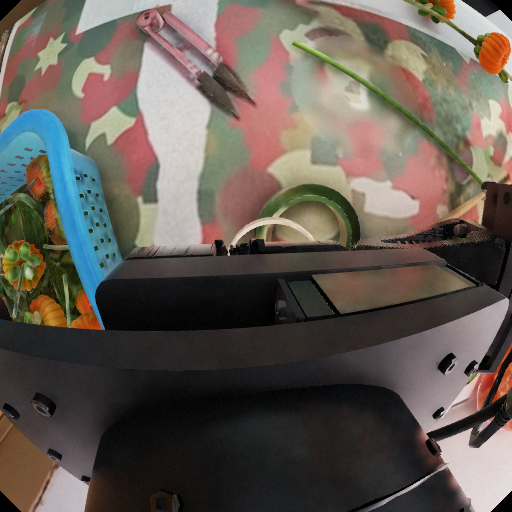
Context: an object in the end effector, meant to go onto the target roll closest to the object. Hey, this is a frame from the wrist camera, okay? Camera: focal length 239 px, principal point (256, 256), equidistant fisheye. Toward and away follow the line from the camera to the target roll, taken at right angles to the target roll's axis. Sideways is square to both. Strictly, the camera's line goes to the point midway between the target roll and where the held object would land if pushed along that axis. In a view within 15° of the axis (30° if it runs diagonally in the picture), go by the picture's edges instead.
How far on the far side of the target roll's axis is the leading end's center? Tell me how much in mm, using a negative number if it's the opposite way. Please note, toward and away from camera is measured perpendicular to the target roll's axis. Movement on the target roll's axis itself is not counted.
0.7
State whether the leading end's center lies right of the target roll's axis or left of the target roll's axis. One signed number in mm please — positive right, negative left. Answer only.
-24.1
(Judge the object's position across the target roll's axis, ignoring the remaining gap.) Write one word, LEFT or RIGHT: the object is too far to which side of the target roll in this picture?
LEFT
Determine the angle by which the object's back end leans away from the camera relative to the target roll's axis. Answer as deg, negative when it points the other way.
-4
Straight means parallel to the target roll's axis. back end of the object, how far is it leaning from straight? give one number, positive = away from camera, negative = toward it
-4°
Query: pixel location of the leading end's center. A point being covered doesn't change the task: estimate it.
(272, 263)
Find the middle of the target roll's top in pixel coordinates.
(310, 239)
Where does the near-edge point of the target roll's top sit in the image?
(288, 187)
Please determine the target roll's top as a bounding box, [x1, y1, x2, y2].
[254, 183, 361, 290]
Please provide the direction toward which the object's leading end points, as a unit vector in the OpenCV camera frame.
[0.02, -0.25, 0.97]
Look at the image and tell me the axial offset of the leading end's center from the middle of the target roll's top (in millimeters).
9.0
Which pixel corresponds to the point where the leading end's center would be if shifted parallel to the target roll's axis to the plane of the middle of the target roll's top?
(271, 258)
